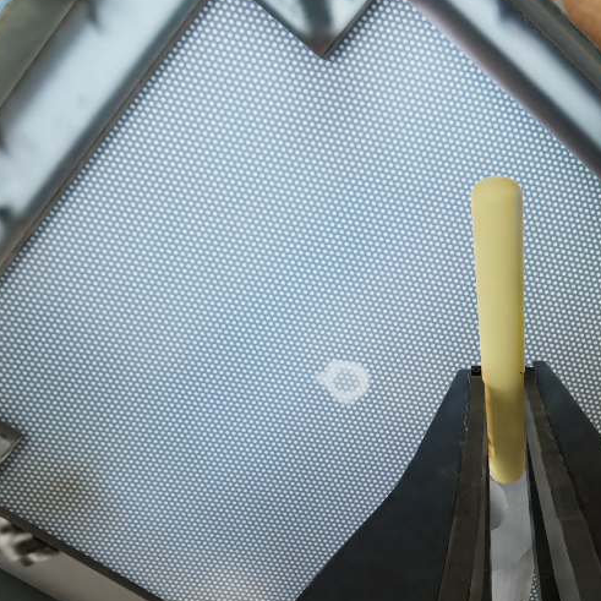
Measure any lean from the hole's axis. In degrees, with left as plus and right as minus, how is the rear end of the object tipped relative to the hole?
+5°

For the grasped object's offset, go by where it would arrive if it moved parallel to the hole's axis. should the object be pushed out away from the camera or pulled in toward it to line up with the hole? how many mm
pushed out away from the camera, 2.6 mm

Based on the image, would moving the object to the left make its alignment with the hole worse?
No
